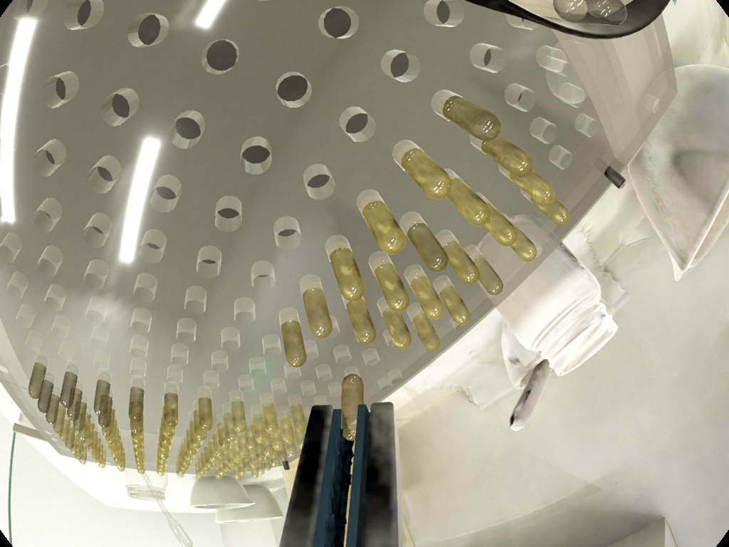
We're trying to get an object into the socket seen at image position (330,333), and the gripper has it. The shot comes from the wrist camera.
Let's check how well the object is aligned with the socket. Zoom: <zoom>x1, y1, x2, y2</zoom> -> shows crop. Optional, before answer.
<zoom>240, 260, 450, 470</zoom>
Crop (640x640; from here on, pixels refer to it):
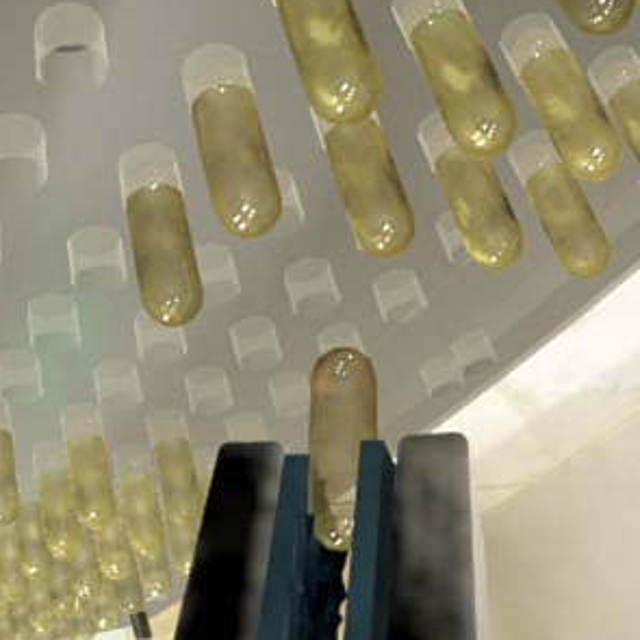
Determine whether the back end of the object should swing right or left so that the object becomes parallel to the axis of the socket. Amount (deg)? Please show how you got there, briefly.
Leading end at (343, 349)
10 mm back along its center line: (343, 448)
If it were straight, that would be at (374, 445)
The difference has a component of 30.7 px left
At about 11.3 px/mm, that's 30.7 / 11.3 = 2.7 mm
Its back end leans asin(2.7 / 10) = 16° that way, so its leading end points right
=> Right, 16°
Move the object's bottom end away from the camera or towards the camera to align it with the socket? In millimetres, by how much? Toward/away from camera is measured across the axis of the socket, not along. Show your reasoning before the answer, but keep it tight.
Leading end at (343, 349), socket at (277, 223)
Gap along the axis ≈ 21.0 mm
Pushed straight in, it lands at (290, 176)
Its miss has a component of 40.8 px towards the camera
Scale that way ≈ 5.15 px/mm
Offset = 40.8 / 5.15 = 7.9 mm
=> Away, 7.9 mm
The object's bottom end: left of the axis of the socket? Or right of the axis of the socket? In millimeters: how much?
Right, 2.8 mm
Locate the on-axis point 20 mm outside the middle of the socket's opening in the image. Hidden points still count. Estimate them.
(323, 380)
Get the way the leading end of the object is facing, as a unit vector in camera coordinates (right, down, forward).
[-0.02, -0.71, 0.71]
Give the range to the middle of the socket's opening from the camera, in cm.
10.6 cm
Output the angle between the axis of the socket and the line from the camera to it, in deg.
57°
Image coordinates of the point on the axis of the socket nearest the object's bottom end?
(325, 388)
